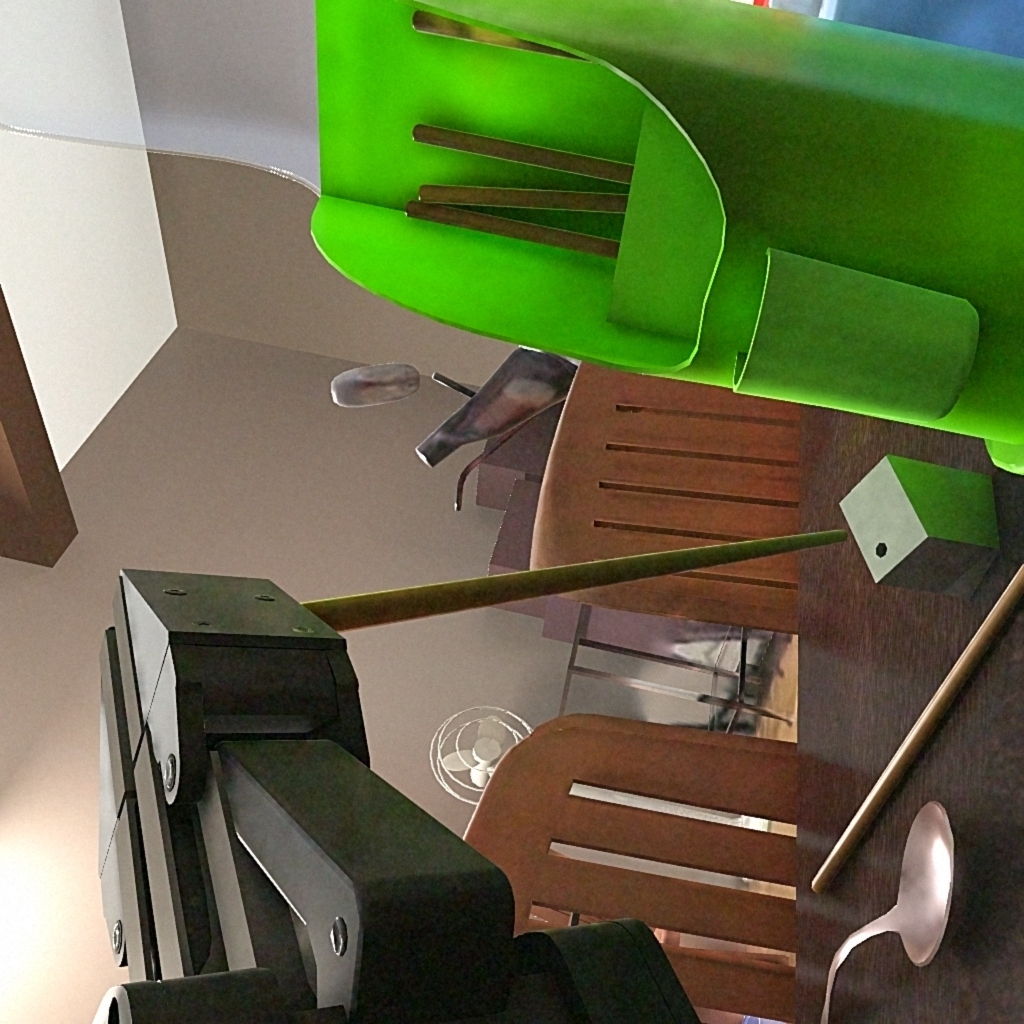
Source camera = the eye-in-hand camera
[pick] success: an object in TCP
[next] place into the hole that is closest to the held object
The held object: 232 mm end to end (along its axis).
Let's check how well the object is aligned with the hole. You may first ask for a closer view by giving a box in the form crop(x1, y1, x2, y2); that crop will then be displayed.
crop(790, 490, 1010, 710)
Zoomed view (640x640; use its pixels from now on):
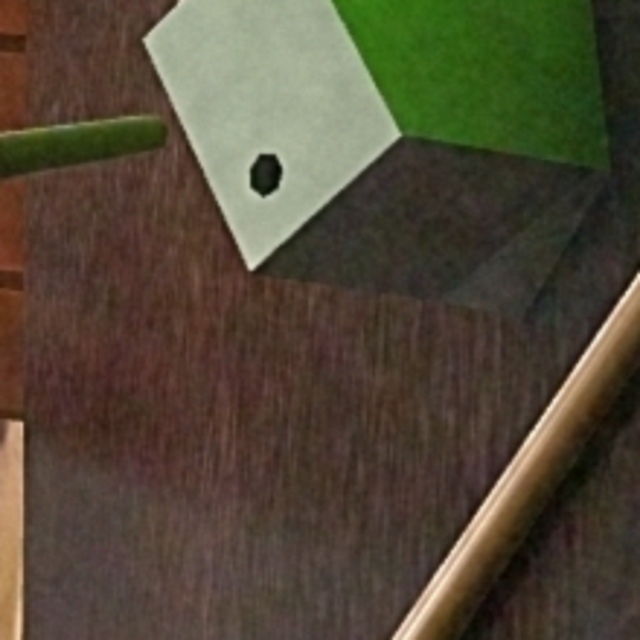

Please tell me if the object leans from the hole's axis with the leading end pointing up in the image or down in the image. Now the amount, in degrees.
Up, 9°

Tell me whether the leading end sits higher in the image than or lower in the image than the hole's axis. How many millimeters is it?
Higher, 2.6 mm

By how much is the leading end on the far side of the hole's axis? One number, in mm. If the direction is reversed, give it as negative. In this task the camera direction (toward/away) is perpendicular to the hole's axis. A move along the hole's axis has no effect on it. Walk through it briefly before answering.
Leading end at (150, 133), hole at (265, 174)
Gap along the axis ≈ 24.3 mm
Pushed straight in, it lands at (307, 159)
Its miss has a component of 38.8 px closer to the camera
Scale that way ≈ 6.13 px/mm
Offset = 38.8 / 6.13 = 6.3 mm
Answer: -6.3

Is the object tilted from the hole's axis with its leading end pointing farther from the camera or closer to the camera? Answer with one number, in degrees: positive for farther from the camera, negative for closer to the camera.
+22

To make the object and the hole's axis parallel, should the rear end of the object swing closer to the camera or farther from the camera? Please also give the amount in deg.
Farther, 22°

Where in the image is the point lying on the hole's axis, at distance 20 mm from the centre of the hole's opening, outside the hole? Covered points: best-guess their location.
(138, 153)

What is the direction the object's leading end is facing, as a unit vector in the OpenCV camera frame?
[0.71, -0.06, 0.70]

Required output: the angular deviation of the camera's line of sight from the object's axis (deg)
28°
